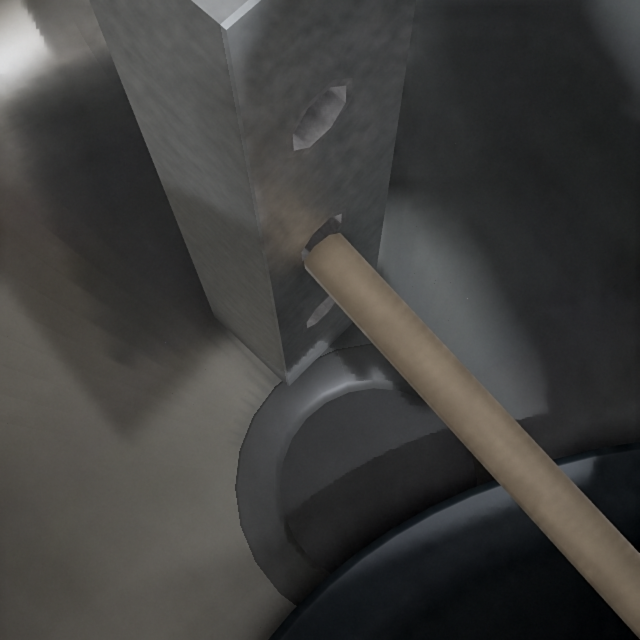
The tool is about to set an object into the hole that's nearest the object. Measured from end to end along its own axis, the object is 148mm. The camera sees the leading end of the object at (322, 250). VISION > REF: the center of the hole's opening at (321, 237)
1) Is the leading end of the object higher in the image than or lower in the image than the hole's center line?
lower

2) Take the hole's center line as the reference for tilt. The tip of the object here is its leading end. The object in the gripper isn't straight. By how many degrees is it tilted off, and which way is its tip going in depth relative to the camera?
4.2°, tip away from the camera

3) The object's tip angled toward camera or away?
away

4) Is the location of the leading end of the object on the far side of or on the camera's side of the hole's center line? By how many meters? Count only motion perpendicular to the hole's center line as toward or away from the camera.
far side, 0.0010 m

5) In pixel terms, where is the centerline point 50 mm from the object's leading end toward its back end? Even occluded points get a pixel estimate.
(479, 422)

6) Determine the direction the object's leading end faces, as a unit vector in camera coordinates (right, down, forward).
[-0.64, -0.72, 0.28]

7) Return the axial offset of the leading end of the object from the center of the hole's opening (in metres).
0.0018 m

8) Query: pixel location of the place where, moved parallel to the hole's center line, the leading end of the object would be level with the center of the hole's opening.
(316, 245)
